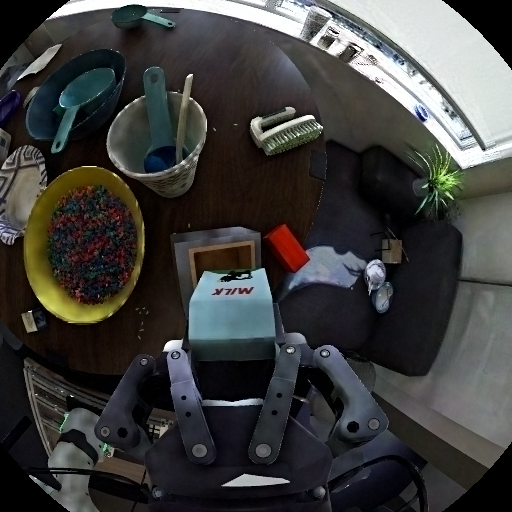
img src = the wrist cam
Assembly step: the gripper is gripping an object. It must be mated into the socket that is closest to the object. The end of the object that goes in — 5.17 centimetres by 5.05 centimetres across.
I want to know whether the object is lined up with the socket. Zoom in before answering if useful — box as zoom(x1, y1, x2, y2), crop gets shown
zoom(140, 170, 350, 380)
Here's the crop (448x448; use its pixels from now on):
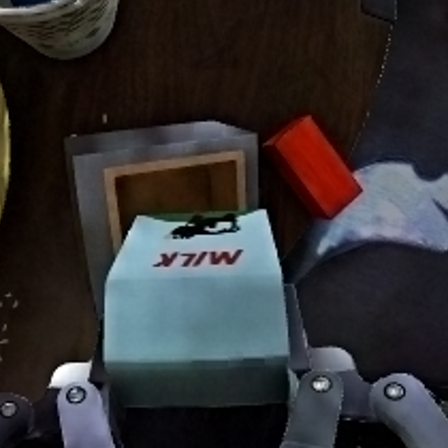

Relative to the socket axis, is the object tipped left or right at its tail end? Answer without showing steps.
left

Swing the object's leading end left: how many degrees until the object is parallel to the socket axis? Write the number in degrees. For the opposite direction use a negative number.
23

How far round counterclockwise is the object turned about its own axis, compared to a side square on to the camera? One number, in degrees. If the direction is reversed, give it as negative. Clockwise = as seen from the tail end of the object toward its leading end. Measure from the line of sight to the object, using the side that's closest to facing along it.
7

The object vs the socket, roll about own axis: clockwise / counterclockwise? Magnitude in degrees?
counterclockwise, 1 degree

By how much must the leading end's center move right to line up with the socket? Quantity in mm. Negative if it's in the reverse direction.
0.4

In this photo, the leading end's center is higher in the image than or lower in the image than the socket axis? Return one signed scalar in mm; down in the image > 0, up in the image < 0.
8.5

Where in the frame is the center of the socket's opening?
(182, 227)

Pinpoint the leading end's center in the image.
(205, 269)

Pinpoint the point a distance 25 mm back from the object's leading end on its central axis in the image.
(203, 300)

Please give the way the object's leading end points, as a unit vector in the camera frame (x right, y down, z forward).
[-0.05, -0.28, 0.96]

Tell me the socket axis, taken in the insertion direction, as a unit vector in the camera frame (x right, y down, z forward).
[-0.44, -0.23, 0.87]

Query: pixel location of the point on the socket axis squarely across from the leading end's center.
(205, 250)
